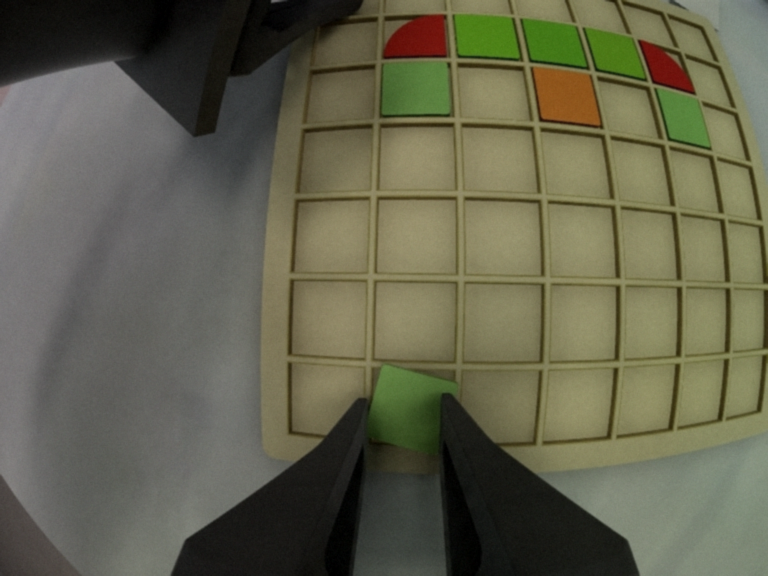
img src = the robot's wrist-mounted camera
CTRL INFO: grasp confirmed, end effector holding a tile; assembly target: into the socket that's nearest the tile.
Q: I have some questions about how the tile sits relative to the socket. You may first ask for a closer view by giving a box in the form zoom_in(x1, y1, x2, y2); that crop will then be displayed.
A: zoom_in(320, 320, 470, 470)
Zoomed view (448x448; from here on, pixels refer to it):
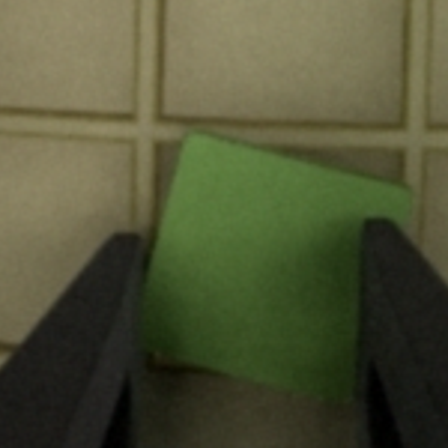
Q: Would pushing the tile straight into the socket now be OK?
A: No. Turn the tile 13° counterclockwise, as seen from its rear end. Then slide it straight in.
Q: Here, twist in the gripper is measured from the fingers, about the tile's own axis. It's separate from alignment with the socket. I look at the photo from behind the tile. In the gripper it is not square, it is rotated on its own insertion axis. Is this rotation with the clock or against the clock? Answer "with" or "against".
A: with
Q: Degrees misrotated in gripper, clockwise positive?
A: +14°
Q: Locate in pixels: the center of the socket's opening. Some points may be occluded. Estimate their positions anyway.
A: [274, 264]
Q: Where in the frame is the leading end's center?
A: [271, 263]
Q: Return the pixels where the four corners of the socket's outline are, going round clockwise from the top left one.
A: [156, 143], [402, 151], [389, 377], [151, 366]
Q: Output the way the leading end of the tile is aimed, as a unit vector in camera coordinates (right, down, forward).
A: [0.11, 0.09, 0.99]
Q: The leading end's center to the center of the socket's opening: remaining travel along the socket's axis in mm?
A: Can't tell exactly when looking along the axis: about 0 to 9 mm. A side view would settle it.
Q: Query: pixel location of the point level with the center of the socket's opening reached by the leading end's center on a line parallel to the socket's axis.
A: [271, 261]
